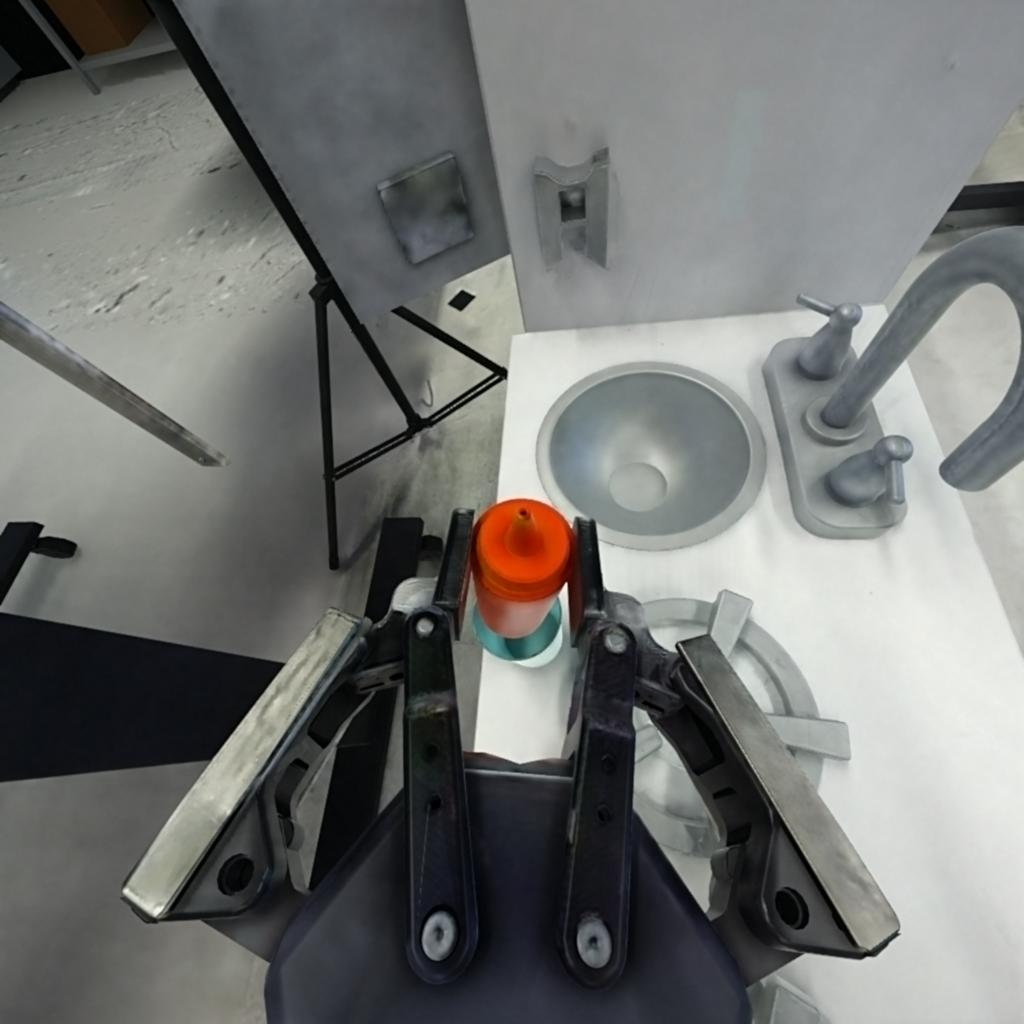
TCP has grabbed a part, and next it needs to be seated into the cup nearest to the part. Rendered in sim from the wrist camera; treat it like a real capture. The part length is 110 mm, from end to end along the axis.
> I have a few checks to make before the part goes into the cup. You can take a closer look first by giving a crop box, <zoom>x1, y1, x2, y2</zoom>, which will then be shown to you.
<zoom>340, 480, 620, 760</zoom>
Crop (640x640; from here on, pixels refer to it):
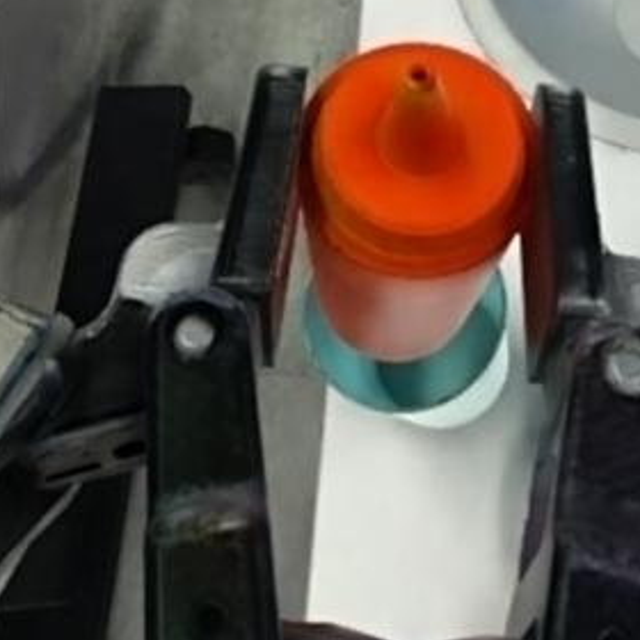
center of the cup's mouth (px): [402, 304]
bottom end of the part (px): [394, 281]
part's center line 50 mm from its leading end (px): [406, 219]
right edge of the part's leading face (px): [473, 281]
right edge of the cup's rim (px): [502, 300]
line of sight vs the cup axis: 15°
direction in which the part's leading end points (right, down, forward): [-0.04, 0.40, 0.92]
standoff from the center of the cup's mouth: 11.9 mm
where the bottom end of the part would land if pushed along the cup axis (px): [403, 293]
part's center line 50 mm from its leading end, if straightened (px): [346, 211]
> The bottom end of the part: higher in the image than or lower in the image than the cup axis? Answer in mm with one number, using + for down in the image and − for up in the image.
-2.4
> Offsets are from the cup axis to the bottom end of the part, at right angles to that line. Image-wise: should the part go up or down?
Down
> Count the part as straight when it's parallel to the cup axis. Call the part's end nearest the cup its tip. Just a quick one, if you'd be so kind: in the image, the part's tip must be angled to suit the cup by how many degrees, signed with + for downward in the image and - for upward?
+2°
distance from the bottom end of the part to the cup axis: 2.4 mm
